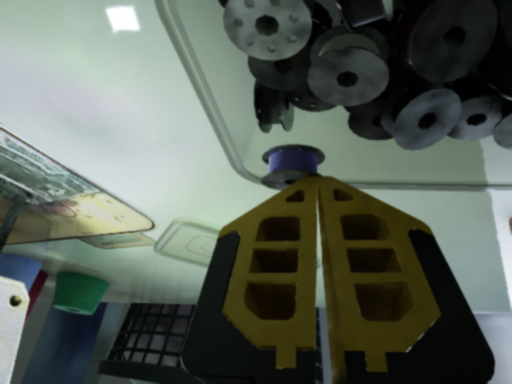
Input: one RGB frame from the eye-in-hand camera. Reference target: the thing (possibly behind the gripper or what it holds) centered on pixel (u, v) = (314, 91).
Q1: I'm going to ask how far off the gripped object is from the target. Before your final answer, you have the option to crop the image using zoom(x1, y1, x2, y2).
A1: zoom(230, 30, 420, 220)
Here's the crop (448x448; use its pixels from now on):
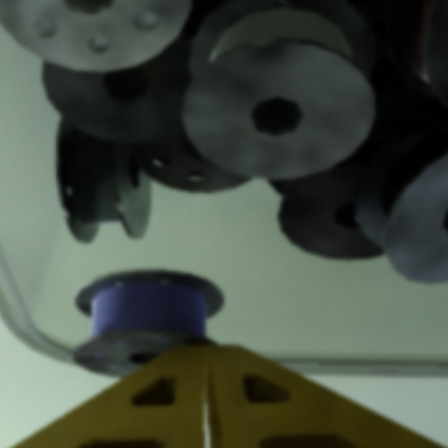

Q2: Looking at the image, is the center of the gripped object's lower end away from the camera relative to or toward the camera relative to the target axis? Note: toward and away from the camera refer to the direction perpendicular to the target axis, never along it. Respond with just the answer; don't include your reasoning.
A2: Away

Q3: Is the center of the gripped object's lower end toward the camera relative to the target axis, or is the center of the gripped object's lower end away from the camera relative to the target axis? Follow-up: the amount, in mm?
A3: 7.0 mm away

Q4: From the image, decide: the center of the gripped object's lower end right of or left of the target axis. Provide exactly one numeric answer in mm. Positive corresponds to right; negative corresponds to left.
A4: -4.9

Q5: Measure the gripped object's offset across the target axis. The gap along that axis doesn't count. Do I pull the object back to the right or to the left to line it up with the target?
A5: right

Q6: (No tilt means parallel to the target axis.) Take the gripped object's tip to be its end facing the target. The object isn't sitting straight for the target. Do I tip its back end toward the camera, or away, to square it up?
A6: Toward

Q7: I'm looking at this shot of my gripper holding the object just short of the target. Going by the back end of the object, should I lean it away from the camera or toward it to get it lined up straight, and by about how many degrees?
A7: Toward the camera, 12°

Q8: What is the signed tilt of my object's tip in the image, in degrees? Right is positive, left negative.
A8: -5°

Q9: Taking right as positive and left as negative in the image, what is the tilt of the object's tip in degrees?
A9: -5°

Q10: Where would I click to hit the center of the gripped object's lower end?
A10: [149, 299]

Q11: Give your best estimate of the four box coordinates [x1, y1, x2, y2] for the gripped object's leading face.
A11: [75, 269, 224, 324]

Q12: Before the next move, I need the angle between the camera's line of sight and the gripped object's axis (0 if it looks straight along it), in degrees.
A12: 68

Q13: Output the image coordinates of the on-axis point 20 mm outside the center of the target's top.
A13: [189, 258]

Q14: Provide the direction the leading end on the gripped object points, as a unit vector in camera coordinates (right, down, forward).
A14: [0.04, -0.96, 0.29]

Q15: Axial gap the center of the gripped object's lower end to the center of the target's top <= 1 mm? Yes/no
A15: No

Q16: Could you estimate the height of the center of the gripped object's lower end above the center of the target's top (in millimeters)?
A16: 22.6

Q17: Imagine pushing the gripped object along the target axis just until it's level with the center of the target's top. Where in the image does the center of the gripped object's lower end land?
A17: [163, 175]

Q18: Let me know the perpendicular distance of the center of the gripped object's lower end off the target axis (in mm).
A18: 8.5
